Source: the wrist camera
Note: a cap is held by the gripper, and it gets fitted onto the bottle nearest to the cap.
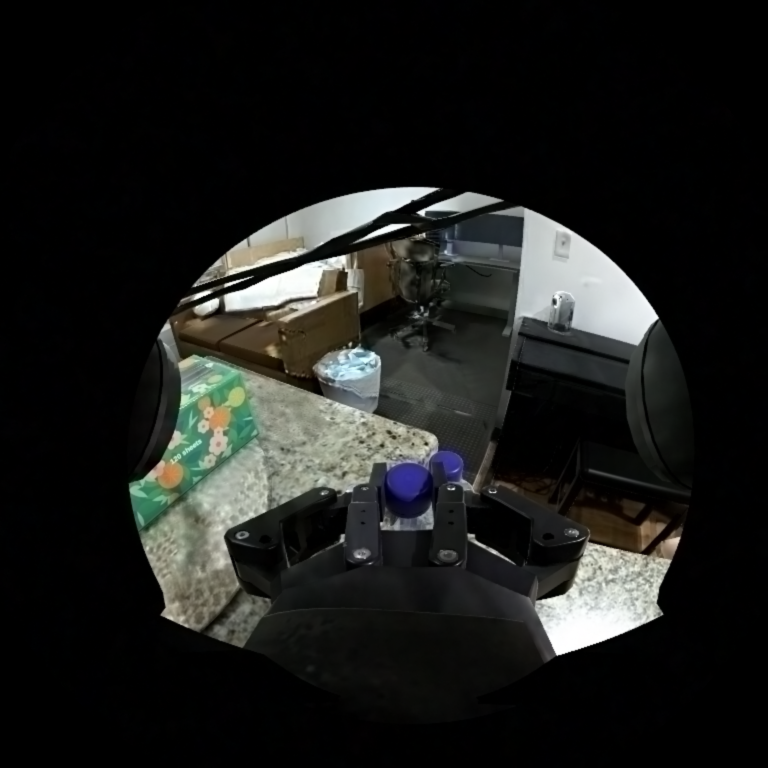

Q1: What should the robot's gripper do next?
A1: Shift the cap 2.2 mm right and 2.7 mm towards the camera. Then push it straight on.
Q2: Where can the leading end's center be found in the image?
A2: (407, 499)
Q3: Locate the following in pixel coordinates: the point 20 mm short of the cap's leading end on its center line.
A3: (408, 478)
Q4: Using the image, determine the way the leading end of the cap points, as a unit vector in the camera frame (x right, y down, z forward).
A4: [0.02, 0.86, 0.52]
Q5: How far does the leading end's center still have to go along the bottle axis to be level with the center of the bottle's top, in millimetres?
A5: 30.8 mm
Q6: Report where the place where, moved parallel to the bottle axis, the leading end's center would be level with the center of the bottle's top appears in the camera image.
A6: (406, 525)
